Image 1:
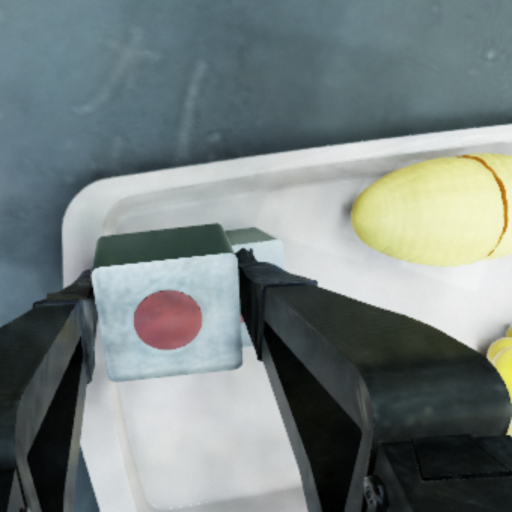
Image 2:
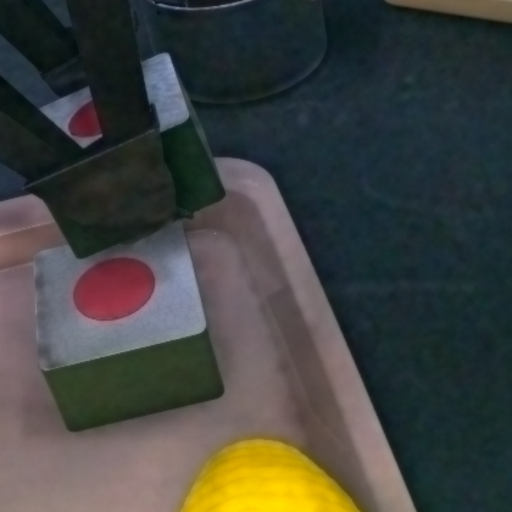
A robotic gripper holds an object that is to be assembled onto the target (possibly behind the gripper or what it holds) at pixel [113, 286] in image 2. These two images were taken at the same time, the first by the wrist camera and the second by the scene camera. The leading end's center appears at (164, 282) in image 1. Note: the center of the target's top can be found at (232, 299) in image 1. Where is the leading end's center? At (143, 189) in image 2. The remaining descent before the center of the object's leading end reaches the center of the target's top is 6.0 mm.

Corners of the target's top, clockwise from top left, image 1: (172, 253), (284, 238), (288, 342), (181, 358)
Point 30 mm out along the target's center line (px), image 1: (268, 336)
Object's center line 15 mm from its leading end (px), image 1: (168, 308)
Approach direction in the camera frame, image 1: [-0.14, -0.19, 0.97]
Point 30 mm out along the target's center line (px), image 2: (76, 183)
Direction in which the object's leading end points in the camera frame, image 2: [0.42, 0.79, 0.44]
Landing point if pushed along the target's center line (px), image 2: (149, 208)
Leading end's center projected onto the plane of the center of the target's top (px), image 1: (161, 276)
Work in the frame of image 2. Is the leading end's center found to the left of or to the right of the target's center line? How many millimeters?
Right, 13.2 mm
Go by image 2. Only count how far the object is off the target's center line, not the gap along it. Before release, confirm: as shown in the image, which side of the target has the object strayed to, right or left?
Right
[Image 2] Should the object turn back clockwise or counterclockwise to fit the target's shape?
clockwise
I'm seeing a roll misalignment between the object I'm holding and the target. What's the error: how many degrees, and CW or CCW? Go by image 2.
2° CCW
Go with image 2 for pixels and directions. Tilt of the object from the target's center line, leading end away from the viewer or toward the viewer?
Toward
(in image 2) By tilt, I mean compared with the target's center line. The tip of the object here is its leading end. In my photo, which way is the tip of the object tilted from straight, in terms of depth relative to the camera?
Toward the camera
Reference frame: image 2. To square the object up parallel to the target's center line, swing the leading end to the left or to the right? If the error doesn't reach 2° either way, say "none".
Left
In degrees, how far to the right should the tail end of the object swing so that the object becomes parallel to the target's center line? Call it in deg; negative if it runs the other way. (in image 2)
9
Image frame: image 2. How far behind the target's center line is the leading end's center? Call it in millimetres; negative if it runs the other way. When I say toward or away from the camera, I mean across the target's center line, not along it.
21.6
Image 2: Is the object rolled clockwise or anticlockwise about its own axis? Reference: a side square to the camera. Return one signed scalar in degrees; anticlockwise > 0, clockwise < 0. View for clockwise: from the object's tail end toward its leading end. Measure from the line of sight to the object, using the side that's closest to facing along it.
-8
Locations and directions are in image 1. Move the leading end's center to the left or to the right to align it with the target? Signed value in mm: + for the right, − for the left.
23.8
